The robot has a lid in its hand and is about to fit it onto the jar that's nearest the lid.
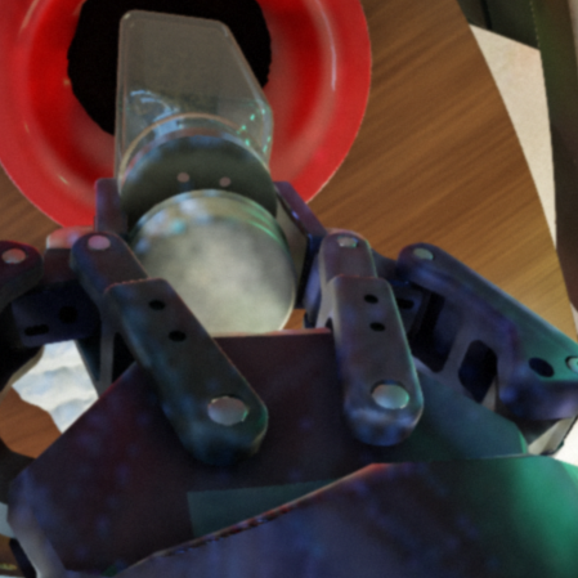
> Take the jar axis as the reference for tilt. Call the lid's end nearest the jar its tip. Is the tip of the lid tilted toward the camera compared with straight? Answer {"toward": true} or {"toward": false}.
{"toward": false}

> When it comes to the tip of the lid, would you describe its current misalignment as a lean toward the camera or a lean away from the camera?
Away

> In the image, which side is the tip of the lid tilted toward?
Left

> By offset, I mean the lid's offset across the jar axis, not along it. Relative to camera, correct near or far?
Near

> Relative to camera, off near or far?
Far
